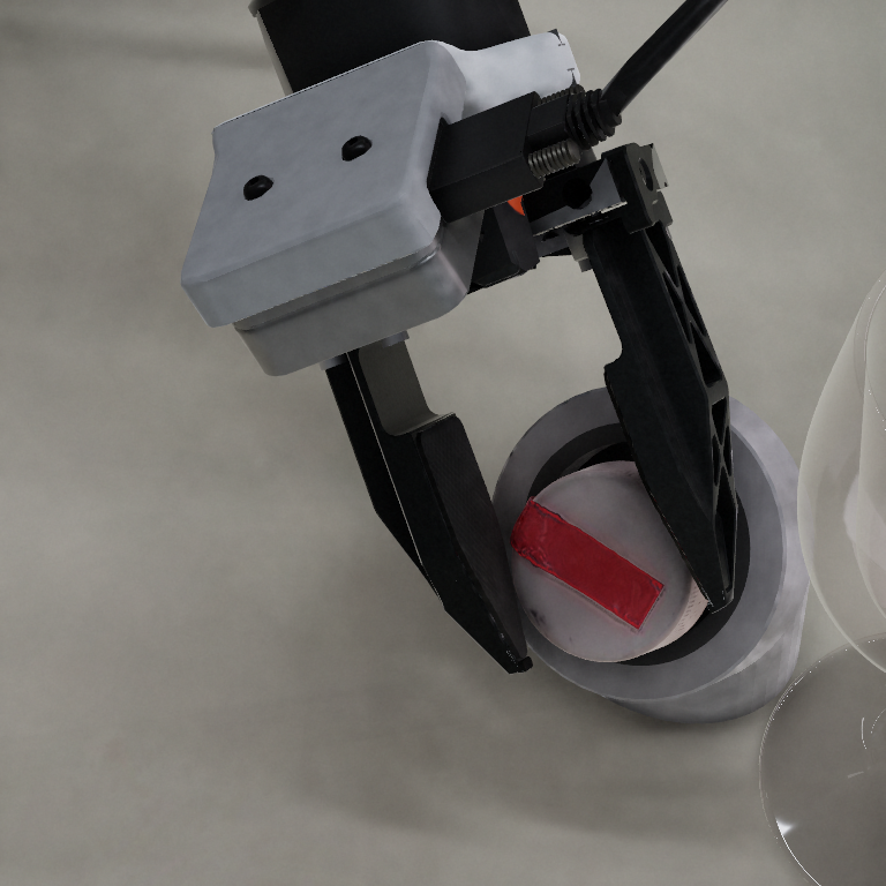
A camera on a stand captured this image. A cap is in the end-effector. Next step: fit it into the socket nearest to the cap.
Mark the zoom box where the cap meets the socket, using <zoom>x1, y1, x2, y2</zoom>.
<zoom>410, 320, 790, 700</zoom>
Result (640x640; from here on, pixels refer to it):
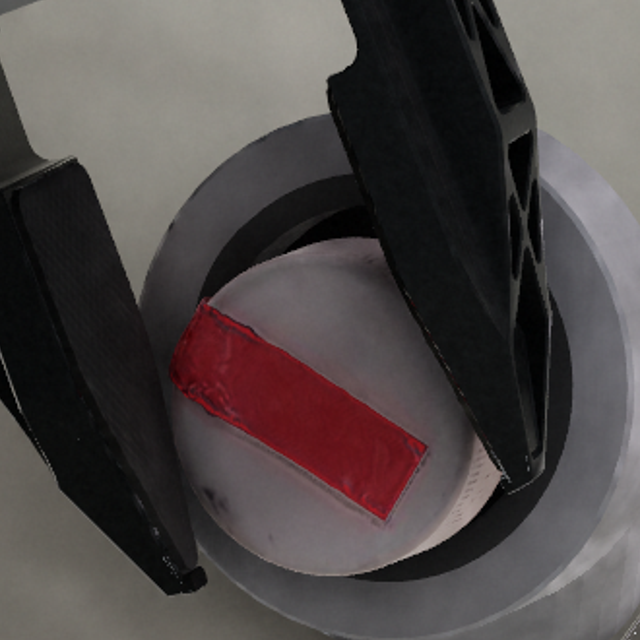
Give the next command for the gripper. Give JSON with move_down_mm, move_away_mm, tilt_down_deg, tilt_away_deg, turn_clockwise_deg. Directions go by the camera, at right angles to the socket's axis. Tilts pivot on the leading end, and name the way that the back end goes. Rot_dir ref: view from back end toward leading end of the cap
{"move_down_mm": -2.0, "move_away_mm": 0.5, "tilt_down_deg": -1, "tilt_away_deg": 0, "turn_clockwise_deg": 0}
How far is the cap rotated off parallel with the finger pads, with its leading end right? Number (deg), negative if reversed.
3
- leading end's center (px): (362, 399)
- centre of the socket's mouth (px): (376, 377)
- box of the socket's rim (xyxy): [218, 205, 539, 549]
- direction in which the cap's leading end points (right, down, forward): [0.41, -0.10, 0.91]
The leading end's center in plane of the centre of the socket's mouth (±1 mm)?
no
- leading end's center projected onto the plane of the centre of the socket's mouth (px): (385, 391)
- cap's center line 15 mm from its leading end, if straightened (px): (316, 414)
